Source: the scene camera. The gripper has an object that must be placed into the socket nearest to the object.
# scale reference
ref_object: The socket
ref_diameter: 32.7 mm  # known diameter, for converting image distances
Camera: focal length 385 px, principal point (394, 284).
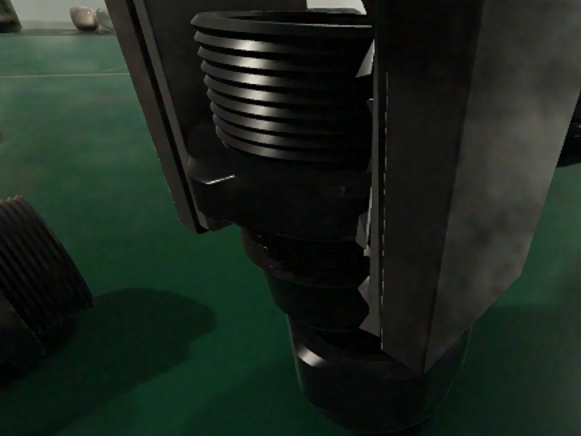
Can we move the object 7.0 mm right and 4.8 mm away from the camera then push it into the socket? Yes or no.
Yes. It's already straight, so go ahead.

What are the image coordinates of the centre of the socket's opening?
(377, 295)

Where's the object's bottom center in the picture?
(344, 296)

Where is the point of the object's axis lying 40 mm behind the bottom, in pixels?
(331, 67)

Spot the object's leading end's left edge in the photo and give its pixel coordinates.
(285, 297)

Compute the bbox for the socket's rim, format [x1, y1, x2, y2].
[300, 253, 454, 352]

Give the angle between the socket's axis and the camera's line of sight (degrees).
51 degrees

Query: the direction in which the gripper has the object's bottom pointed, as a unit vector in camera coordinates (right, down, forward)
[-0.04, 0.80, 0.60]

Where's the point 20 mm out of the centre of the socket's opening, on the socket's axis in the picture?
(379, 211)

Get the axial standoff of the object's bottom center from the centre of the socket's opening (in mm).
3.7 mm

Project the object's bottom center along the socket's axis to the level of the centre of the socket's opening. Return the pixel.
(344, 310)

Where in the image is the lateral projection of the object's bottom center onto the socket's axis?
(378, 281)
